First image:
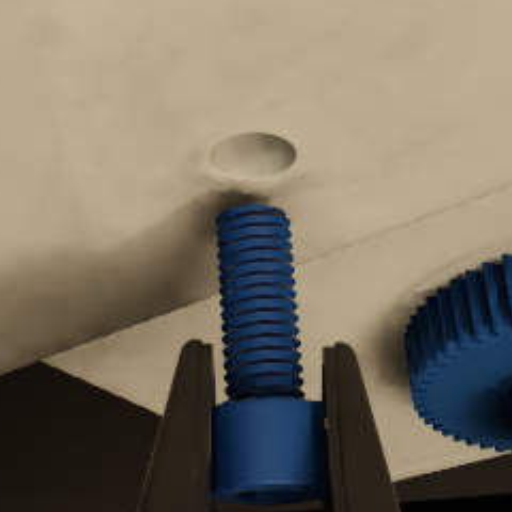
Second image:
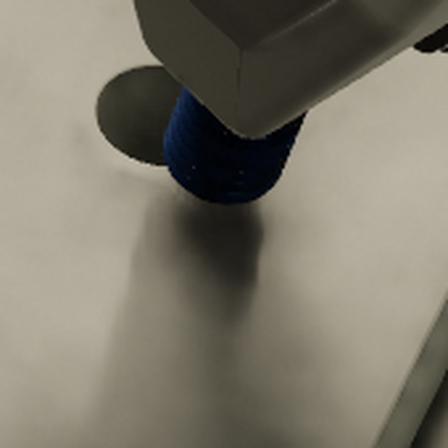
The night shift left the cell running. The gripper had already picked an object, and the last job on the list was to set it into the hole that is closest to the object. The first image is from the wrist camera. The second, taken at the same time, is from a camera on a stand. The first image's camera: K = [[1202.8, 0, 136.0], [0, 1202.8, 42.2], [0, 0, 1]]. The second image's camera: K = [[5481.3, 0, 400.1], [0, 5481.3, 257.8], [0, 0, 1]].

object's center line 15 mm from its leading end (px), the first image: (262, 356)
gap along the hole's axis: 3 mm
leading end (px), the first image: (252, 218)
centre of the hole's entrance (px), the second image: (163, 114)
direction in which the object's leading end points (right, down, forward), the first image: [-0.02, -0.88, 0.48]
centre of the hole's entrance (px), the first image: (253, 157)
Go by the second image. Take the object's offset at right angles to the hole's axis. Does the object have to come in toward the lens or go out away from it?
out
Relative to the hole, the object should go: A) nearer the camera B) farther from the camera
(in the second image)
B
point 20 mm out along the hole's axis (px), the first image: (263, 335)
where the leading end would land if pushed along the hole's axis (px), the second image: (216, 187)
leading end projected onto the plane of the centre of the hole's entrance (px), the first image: (251, 192)
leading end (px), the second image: (222, 156)
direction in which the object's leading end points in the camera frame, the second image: [-0.25, 0.53, 0.81]
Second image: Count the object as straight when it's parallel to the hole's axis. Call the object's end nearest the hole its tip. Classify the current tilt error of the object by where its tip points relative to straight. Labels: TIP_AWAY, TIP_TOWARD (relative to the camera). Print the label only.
TIP_AWAY
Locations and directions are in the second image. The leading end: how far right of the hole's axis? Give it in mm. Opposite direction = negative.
4
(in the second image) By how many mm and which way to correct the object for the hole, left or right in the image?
4 mm left
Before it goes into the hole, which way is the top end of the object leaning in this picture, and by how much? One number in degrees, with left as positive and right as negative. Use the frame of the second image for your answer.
-7°
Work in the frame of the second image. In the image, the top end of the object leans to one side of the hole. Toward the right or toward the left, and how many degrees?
Toward the right, 7°
